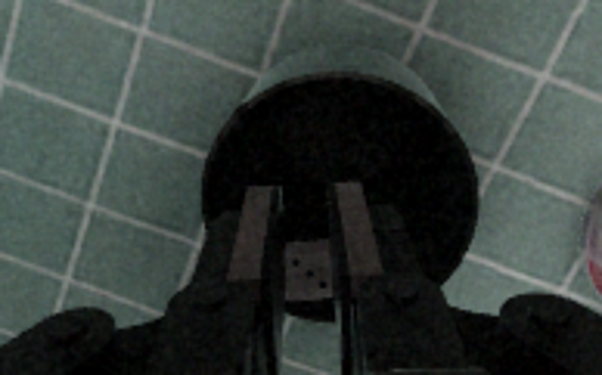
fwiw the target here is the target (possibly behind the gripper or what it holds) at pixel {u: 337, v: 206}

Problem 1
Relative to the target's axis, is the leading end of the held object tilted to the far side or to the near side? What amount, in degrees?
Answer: far side, 24°

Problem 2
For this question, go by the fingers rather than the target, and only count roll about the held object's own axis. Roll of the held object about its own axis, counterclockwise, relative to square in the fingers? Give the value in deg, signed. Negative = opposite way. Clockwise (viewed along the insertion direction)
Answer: 4
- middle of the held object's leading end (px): [309, 265]
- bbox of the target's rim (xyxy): [207, 77, 472, 318]
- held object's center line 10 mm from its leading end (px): [309, 272]
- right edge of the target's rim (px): [472, 217]
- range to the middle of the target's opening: 17.6 cm
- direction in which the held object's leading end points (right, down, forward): [0.04, 0.09, 0.99]
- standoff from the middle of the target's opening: 33.7 mm
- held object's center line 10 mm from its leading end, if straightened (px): [306, 291]
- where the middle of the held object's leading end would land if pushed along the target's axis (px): [316, 201]
